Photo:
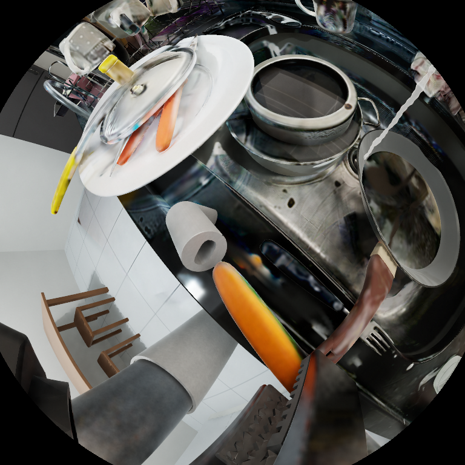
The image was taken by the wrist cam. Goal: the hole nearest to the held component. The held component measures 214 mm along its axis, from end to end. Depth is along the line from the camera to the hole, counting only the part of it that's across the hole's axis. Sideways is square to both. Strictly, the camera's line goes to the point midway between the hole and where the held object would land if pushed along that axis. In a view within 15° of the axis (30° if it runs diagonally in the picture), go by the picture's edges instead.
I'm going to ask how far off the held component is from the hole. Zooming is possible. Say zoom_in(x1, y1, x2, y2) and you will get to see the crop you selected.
zoom_in(170, 210, 300, 340)
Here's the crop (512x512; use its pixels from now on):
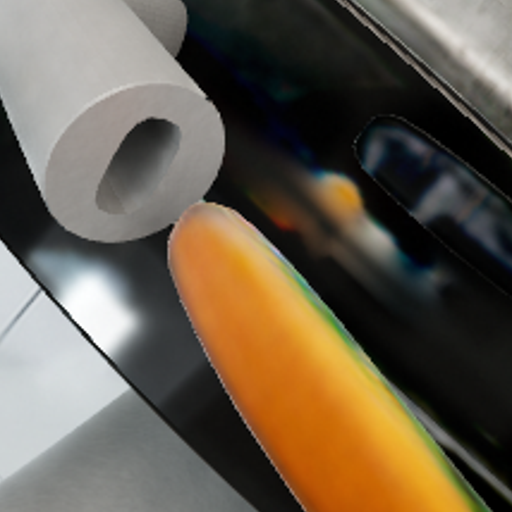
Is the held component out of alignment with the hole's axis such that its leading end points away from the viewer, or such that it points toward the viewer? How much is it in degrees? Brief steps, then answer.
If it were straight, the held component would be seen about 49° from end-on
It's seen about 48° from end-on
Its tail end leans 49 - 48 = 1° toward the viewer, so its leading end points away from the viewer
Answer: 1 degree away
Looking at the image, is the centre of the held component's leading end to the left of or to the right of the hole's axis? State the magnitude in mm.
1.9 mm right
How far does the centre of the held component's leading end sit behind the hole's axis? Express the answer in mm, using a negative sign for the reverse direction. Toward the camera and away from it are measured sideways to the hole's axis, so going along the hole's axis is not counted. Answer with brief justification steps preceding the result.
Leading end at [190, 224], hole at [138, 168]
Gap along the axis ≈ 10.2 mm
Pushed straight in, it lands at [162, 183]
Its miss has a component of 26.2 px away from the viewer
Scale that way ≈ 4.68 px/mm
Offset = 26.2 / 4.68 = 5.6 mm
Answer: +5.6
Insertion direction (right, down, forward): [-0.48, -0.49, 0.73]
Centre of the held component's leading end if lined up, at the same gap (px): [165, 209]
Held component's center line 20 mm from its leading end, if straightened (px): [257, 320]
